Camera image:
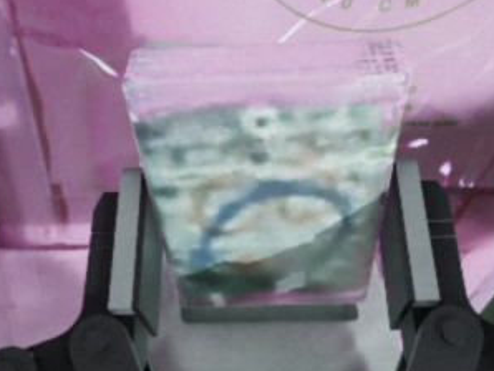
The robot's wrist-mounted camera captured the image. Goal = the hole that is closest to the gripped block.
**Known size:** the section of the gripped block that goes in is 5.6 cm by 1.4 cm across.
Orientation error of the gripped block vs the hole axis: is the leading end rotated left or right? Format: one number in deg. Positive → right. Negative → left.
10
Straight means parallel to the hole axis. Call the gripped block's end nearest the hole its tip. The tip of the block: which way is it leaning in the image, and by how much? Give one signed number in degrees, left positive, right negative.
-10°
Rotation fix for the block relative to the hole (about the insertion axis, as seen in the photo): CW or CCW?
CCW
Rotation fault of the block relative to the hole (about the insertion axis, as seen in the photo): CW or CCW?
CW
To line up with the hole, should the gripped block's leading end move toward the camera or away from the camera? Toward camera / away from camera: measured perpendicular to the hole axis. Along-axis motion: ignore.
away
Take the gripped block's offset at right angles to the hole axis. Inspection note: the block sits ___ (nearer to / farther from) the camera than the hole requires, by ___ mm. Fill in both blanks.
Nearer to, 1.7 mm
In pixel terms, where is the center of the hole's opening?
(269, 302)
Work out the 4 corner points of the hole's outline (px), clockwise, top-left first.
(179, 283), (351, 282), (360, 320), (180, 323)
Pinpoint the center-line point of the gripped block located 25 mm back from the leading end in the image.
(270, 237)
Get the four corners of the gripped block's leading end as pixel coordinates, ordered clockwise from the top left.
(182, 274), (360, 268), (366, 305), (179, 310)
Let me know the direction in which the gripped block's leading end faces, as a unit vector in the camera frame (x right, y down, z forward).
[0.05, 0.64, 0.77]
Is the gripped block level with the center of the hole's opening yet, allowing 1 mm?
no
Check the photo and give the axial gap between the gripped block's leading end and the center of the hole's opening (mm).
9.2
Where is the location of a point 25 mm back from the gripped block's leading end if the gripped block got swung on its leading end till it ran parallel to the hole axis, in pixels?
(286, 237)
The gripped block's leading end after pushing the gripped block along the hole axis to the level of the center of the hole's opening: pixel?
(266, 305)
